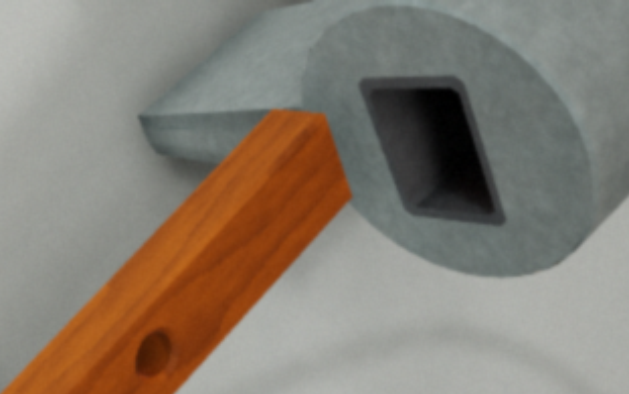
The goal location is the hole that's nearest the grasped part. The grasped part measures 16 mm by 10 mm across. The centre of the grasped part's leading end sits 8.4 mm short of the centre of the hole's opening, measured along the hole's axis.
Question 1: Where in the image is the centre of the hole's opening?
(431, 151)
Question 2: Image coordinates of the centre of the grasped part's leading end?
(314, 151)
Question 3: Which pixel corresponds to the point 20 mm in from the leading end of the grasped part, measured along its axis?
(231, 241)
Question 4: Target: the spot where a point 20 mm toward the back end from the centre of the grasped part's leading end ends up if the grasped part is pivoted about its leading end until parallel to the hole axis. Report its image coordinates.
(223, 235)
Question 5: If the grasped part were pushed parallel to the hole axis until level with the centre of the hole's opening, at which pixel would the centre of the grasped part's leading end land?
(351, 117)
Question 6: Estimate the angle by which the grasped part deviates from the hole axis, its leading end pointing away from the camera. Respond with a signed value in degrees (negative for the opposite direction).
1
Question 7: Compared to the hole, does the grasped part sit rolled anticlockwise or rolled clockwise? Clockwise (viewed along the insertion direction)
clockwise
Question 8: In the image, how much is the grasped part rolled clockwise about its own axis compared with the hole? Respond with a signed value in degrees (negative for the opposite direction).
7
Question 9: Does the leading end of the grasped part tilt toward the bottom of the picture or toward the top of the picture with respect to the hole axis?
up
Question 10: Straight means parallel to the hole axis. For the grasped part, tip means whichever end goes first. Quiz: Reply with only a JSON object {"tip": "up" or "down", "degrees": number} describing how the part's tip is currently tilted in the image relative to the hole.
{"tip": "up", "degrees": 4}
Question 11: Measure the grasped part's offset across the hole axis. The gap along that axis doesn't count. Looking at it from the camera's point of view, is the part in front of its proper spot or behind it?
behind
